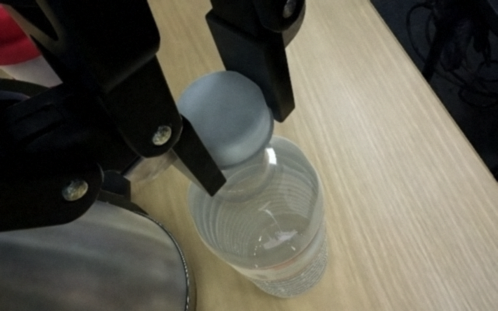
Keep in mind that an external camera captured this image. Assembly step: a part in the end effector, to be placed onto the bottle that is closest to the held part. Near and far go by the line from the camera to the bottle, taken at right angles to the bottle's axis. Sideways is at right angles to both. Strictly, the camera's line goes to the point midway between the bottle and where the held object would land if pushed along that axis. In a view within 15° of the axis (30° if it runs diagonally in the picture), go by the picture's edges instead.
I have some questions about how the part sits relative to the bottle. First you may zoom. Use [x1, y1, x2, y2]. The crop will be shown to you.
[130, 60, 300, 230]
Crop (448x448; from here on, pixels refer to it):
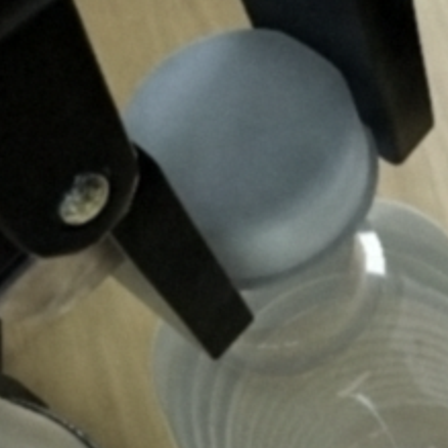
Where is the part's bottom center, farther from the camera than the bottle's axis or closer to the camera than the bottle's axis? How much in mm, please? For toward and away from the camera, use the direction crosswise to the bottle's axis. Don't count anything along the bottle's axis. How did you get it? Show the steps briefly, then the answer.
Bottom at [257, 179], bottle at [277, 265]
Gap along the axis ≈ 28.2 mm
Pushed straight on, it lands at [305, 276]
Its miss has a component of 22.0 px closer to the camera
Scale that way ≈ 6.12 px/mm
Offset = 22.0 / 6.12 = 3.6 mm
So: closer, 3.6 mm
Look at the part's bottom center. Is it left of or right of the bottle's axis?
right
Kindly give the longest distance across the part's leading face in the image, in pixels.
245 px
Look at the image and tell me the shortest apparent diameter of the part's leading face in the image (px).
204 px
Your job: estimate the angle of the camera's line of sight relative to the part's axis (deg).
34°
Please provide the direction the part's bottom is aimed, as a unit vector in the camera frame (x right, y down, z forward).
[0.20, 0.44, 0.88]
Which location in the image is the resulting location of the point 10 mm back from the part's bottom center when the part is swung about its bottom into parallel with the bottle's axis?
[235, 134]
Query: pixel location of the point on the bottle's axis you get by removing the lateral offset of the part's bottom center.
[224, 168]
